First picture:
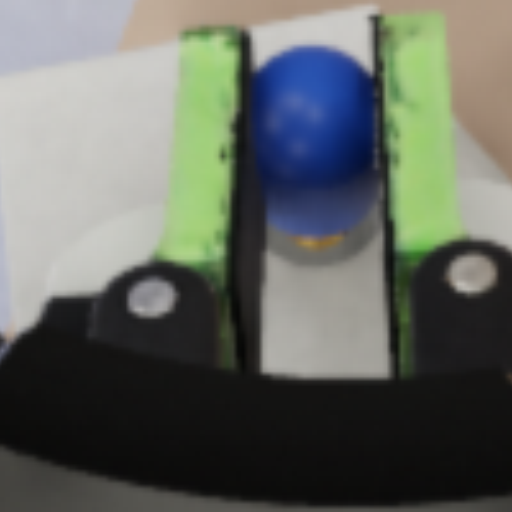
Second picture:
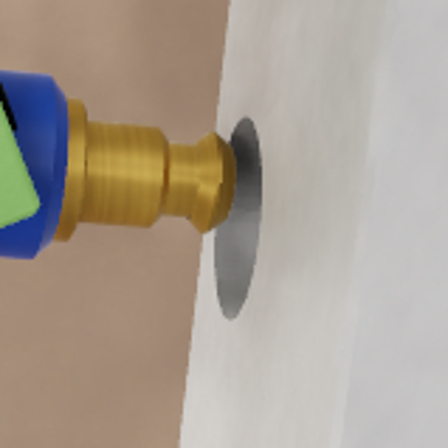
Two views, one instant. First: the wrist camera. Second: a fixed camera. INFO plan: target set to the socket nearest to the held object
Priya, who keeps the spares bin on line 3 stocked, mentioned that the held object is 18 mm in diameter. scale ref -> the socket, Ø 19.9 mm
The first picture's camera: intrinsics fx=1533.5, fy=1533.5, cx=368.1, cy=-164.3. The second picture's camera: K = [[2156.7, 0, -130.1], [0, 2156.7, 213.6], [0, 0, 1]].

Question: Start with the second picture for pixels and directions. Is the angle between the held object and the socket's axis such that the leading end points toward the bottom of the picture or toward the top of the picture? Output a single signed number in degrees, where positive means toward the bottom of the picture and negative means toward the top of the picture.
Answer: 0.7
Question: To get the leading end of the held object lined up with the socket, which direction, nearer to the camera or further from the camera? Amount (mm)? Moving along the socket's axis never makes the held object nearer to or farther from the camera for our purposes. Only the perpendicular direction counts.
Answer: 1 mm further
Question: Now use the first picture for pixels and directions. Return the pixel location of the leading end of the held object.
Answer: [317, 217]
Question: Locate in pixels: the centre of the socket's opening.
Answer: [316, 197]
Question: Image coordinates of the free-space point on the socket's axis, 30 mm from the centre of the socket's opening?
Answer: [316, 109]
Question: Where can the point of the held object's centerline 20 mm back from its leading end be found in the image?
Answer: [314, 165]
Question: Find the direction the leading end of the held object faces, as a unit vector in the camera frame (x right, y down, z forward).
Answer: [-0.01, 0.54, 0.84]
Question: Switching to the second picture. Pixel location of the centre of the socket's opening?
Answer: [237, 218]
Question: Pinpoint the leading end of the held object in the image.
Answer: [227, 184]
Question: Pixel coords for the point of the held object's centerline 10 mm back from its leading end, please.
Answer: [125, 175]
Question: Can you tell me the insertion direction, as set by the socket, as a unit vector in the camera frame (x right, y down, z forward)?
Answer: [1.00, 0.08, 0.05]
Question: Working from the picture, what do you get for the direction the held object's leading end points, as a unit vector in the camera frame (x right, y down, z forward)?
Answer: [0.99, 0.09, 0.08]
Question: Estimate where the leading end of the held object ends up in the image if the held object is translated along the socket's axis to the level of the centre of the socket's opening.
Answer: [242, 185]
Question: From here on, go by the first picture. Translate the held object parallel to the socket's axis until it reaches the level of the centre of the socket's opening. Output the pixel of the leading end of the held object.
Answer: [317, 220]
